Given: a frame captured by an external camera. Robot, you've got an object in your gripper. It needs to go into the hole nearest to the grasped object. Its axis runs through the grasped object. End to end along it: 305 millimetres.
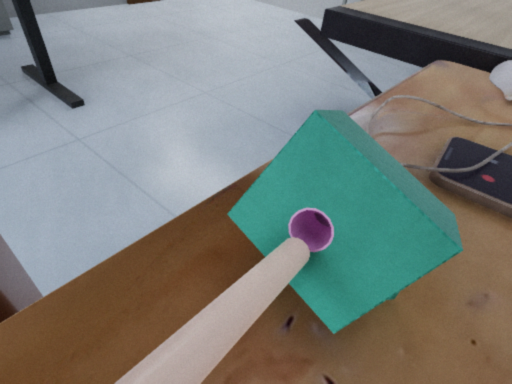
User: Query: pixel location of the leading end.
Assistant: (295, 251)
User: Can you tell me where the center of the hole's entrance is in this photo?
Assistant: (310, 230)
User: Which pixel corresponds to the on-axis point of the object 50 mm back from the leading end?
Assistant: (216, 330)
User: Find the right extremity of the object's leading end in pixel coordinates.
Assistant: (310, 254)
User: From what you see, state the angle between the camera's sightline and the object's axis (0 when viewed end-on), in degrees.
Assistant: 30°
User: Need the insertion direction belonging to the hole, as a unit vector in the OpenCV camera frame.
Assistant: [0.47, -0.21, 0.86]
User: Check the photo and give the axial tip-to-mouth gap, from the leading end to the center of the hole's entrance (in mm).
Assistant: 2.7 mm
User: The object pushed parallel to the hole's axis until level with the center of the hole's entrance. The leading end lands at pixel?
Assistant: (298, 248)
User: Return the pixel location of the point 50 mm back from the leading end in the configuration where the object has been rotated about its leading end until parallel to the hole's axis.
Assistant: (215, 333)
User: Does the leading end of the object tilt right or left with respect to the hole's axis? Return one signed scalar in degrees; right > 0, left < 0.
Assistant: 0
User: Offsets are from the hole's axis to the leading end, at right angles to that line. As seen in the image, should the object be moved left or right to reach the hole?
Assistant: Right
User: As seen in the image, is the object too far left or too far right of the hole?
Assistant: Too far left
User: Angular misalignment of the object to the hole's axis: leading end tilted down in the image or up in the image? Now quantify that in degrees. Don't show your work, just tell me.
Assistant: down, 1°
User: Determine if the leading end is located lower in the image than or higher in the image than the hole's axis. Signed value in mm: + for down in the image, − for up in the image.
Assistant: 8.0
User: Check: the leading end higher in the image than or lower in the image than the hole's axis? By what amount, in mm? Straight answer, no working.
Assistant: lower, 8.0 mm
